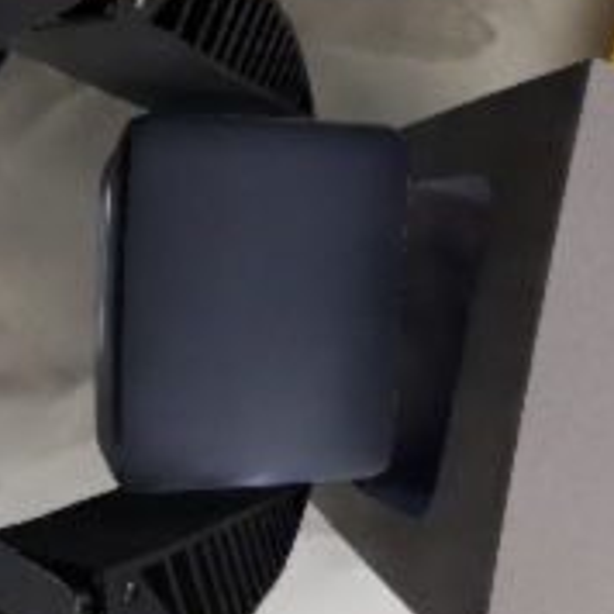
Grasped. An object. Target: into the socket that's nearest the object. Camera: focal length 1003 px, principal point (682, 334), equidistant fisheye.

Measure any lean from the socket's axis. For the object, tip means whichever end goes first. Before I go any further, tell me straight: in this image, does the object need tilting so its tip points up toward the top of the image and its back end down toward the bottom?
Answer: No

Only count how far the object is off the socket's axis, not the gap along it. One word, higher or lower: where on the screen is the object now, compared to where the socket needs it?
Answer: higher

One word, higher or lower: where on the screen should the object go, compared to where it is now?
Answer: lower

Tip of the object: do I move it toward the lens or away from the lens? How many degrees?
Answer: Toward the lens, 4°

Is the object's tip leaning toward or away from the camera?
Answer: It's leaning away from the camera.
